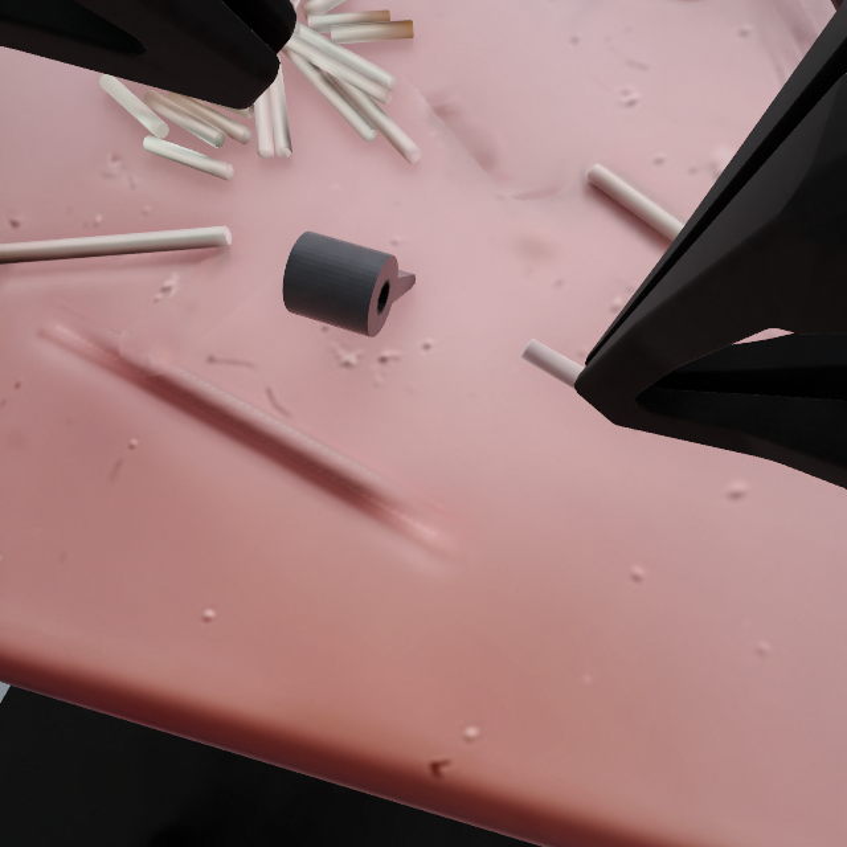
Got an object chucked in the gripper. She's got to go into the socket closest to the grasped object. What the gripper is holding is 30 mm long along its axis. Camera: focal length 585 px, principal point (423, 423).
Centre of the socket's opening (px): (383, 297)
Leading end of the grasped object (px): (525, 347)
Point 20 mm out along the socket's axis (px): (462, 320)
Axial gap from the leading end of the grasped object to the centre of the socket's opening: 36.0 mm
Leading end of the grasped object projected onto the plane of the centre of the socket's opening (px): (373, 302)
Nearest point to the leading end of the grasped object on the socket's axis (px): (528, 340)
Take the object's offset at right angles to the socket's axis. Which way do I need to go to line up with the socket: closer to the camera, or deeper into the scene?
Deeper into the scene.
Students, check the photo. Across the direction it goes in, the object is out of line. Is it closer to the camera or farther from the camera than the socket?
Closer
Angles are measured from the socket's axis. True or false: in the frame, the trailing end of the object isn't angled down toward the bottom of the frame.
False
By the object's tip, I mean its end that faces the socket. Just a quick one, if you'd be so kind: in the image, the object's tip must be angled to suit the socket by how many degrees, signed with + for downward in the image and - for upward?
+12.7°
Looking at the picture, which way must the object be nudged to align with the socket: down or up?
Up
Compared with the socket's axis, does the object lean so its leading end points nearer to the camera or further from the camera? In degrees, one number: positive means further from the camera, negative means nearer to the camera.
-5.9
